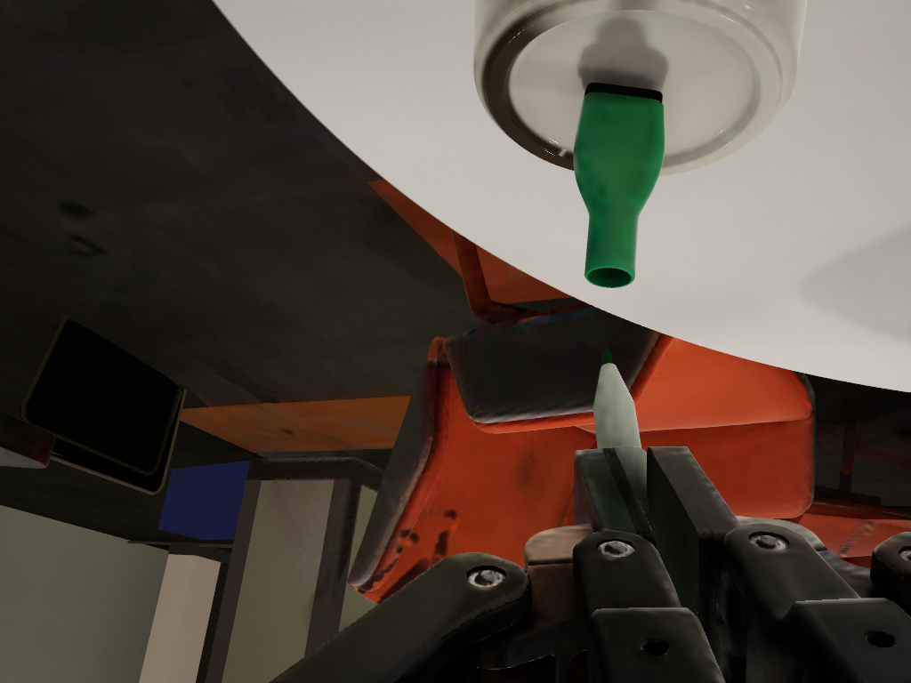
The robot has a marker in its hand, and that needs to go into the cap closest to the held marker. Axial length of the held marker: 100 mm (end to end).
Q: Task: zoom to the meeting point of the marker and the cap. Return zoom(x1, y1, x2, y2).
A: zoom(510, 250, 770, 510)
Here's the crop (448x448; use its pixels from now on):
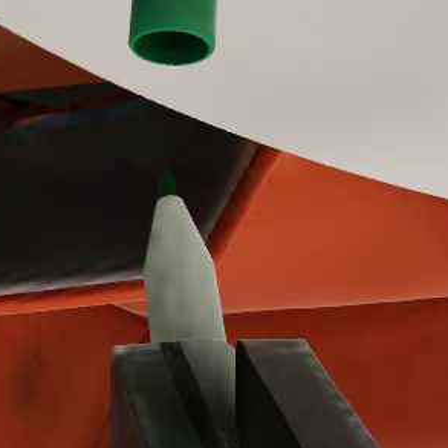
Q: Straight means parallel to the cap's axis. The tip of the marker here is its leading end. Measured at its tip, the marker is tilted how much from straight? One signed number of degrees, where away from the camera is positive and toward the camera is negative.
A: +6.3°
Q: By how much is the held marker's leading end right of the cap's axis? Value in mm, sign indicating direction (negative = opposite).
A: 0
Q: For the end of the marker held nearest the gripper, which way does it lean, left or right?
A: right
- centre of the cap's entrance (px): (171, 47)
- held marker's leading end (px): (164, 164)
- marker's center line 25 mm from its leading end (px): (190, 356)
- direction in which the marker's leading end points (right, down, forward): [-0.04, -0.87, 0.49]
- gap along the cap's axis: 16 mm
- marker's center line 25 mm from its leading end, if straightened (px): (150, 364)
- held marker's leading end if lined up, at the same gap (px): (163, 165)
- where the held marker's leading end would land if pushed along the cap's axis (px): (172, 46)
